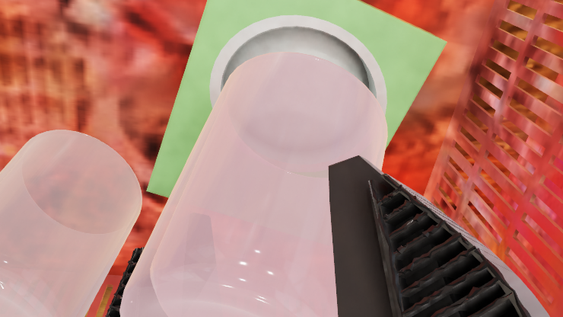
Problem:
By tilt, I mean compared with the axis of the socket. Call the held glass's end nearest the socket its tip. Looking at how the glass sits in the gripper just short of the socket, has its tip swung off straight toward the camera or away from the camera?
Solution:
Its tip has swung 10° toward the camera.
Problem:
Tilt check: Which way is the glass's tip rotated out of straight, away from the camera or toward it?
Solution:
The tip is rotated 10° toward the camera.
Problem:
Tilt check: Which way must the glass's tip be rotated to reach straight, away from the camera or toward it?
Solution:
The tip must be rotated 10° away from the camera.
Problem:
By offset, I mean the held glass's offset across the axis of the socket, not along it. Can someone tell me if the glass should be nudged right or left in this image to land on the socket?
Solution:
It should be nudged right.
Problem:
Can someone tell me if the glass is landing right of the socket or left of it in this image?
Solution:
It's landing left of it.
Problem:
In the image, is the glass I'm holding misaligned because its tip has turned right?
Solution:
Yes
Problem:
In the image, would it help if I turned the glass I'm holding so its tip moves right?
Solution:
No
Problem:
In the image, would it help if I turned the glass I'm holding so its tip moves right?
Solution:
No
